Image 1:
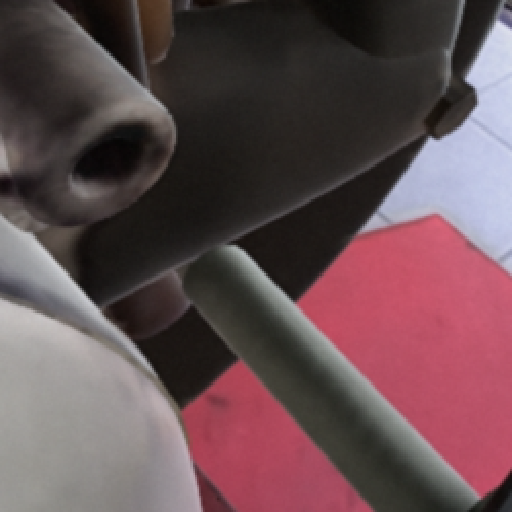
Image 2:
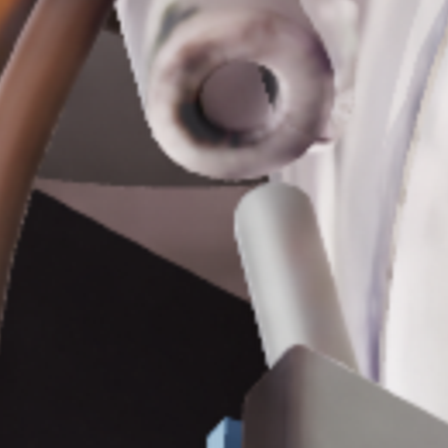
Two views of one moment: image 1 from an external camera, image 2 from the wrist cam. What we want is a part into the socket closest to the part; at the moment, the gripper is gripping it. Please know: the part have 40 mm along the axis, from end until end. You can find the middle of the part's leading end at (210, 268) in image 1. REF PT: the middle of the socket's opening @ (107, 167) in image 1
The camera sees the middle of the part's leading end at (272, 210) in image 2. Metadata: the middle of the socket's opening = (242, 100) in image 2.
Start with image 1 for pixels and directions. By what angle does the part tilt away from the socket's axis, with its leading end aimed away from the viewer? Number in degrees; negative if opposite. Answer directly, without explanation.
7
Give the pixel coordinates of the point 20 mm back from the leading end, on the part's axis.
(347, 417)
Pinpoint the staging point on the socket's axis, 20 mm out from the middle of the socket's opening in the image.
(237, 299)
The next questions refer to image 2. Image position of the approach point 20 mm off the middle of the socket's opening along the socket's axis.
(284, 237)
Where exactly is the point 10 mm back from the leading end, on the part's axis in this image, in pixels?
(295, 298)
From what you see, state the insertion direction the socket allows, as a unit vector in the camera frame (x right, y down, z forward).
[-0.13, -0.62, 0.78]
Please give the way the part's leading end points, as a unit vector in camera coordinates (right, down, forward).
[-0.14, -0.71, 0.69]
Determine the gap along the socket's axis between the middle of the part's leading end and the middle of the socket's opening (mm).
16.0
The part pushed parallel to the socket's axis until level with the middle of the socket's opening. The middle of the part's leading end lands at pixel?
(239, 102)
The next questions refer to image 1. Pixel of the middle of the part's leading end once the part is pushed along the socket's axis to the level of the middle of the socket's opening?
(108, 165)
